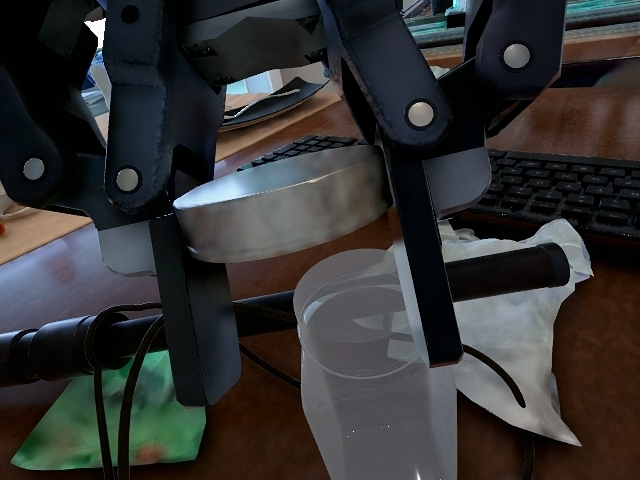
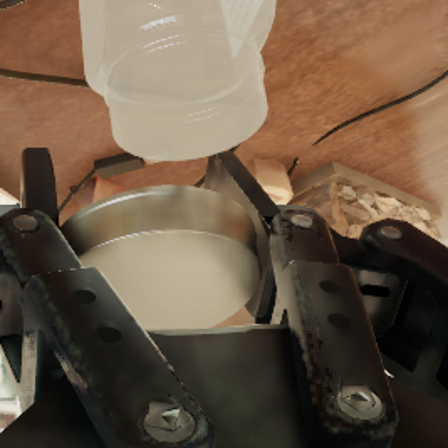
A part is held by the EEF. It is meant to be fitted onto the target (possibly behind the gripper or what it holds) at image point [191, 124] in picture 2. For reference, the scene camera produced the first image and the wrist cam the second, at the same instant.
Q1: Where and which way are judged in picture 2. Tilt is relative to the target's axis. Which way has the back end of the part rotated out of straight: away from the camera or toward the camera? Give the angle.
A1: Toward the camera, 15°
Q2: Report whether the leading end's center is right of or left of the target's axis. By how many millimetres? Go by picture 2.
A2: left, 12.8 mm
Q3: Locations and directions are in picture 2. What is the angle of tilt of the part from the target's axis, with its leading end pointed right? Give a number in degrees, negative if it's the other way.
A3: -2
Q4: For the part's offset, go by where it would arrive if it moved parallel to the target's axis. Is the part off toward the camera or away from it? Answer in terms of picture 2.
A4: away
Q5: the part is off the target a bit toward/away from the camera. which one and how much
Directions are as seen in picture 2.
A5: away, 1.5 mm
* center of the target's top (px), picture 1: [358, 289]
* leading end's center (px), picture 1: [292, 218]
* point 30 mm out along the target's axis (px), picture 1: [342, 190]
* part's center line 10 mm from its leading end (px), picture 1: [280, 173]
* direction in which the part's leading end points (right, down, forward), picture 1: [0.23, 0.92, 0.32]
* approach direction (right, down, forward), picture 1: [0.18, 0.81, 0.56]
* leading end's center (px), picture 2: [151, 252]
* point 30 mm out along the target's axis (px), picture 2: [212, 248]
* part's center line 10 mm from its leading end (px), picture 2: [157, 291]
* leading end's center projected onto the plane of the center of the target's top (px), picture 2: [136, 136]
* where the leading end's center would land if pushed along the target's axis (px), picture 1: [316, 309]
